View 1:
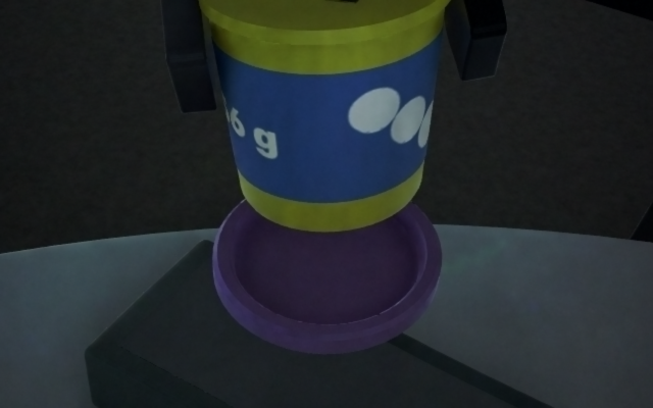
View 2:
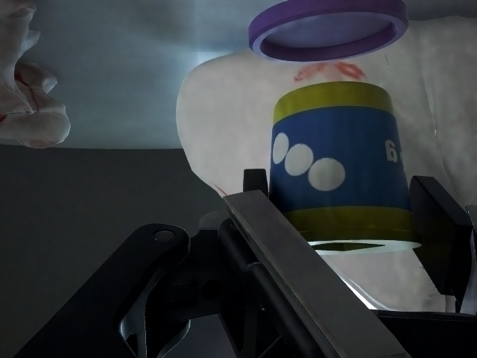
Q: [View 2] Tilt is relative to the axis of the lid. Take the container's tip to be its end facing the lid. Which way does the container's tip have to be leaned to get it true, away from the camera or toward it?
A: Toward
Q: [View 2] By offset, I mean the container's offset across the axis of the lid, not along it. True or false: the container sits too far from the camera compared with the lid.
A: True
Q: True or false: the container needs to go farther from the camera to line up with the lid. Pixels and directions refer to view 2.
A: False
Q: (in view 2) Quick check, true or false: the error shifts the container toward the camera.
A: False
